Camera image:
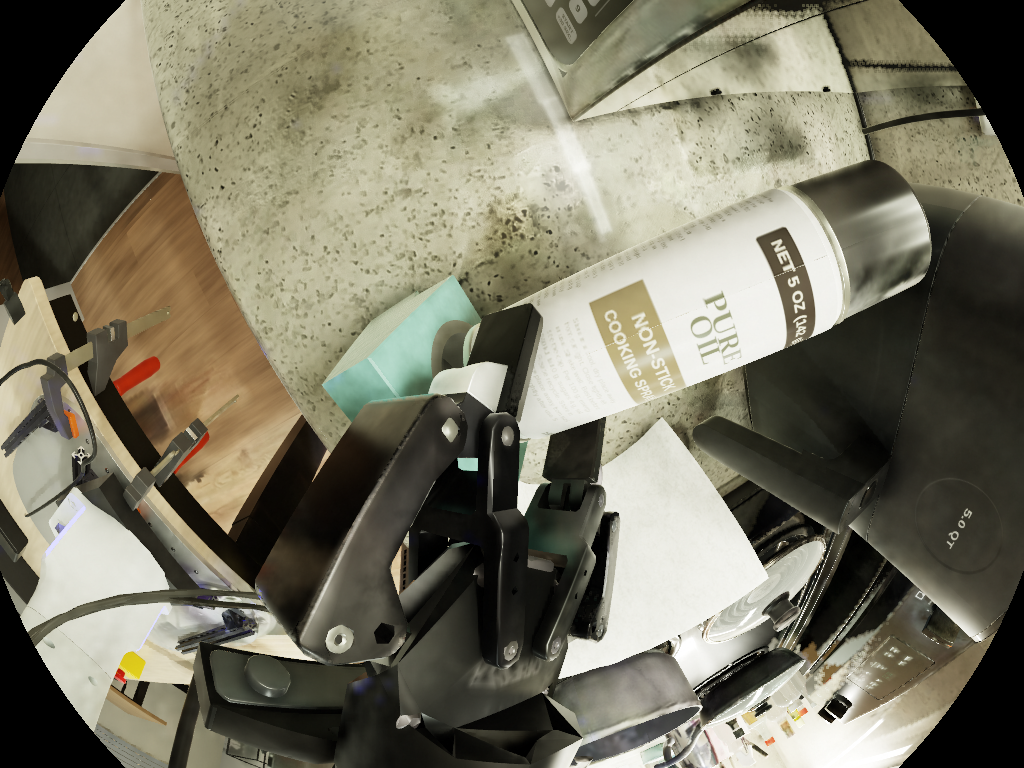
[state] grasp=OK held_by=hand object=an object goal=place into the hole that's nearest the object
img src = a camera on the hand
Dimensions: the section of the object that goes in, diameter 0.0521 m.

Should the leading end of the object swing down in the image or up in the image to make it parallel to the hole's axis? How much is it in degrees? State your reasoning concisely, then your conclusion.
Leading end at (502, 382)
50 mm back along its center line: (617, 334)
If it were straight, that would be at (619, 337)
The difference has a component of 3.6 px up in the image
At about 2.78 px/mm, that's 3.6 / 2.78 = 1.3 mm
Its back end leans asin(1.3 / 50) = 1° that way, so its leading end points down in the image
Answer: 1° up

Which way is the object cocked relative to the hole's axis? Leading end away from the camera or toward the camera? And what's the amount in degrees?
2° away

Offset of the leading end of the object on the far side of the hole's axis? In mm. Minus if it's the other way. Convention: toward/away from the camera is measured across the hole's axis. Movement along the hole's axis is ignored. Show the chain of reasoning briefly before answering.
Leading end at (502, 382), hole at (481, 389)
Gap along the axis ≈ 14.2 mm
Pushed straight in, it lands at (474, 393)
Its miss has a component of 8.2 px toward the camera
Scale that way ≈ 1.14 px/mm
Offset = 8.2 / 1.14 = 7.2 mm
Answer: -7.2

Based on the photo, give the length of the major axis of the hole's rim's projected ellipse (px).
124

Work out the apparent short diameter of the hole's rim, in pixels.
60

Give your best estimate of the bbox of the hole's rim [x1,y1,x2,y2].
[441, 332, 513, 450]

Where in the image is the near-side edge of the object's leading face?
(471, 394)

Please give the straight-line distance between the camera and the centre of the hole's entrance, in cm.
16.5 cm

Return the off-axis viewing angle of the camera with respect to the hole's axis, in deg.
61
